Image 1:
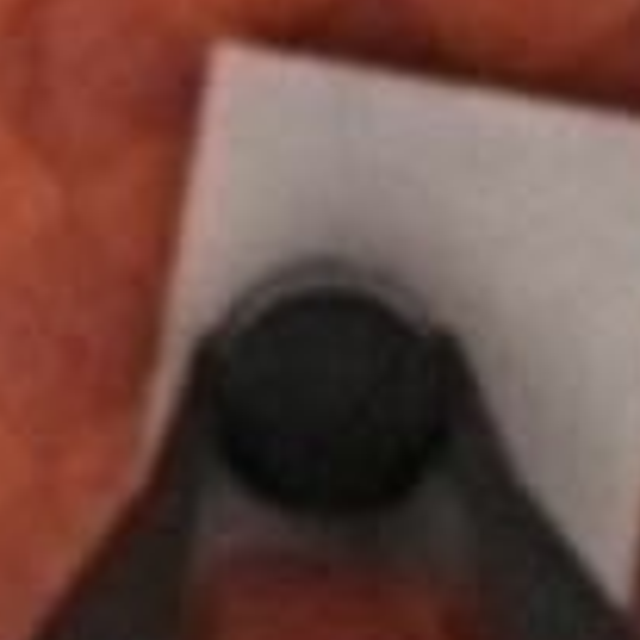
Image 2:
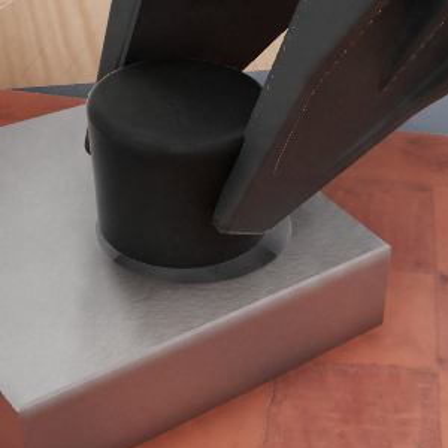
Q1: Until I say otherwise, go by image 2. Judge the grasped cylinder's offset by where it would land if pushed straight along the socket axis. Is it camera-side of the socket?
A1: Yes.
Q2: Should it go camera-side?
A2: No.
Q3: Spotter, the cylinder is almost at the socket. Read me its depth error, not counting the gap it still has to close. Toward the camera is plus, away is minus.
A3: +1 mm
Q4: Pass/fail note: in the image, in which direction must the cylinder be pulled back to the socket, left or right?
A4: Right
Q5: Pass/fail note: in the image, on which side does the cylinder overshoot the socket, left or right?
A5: Left
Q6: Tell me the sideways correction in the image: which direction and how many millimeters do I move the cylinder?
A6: Right, 2 mm
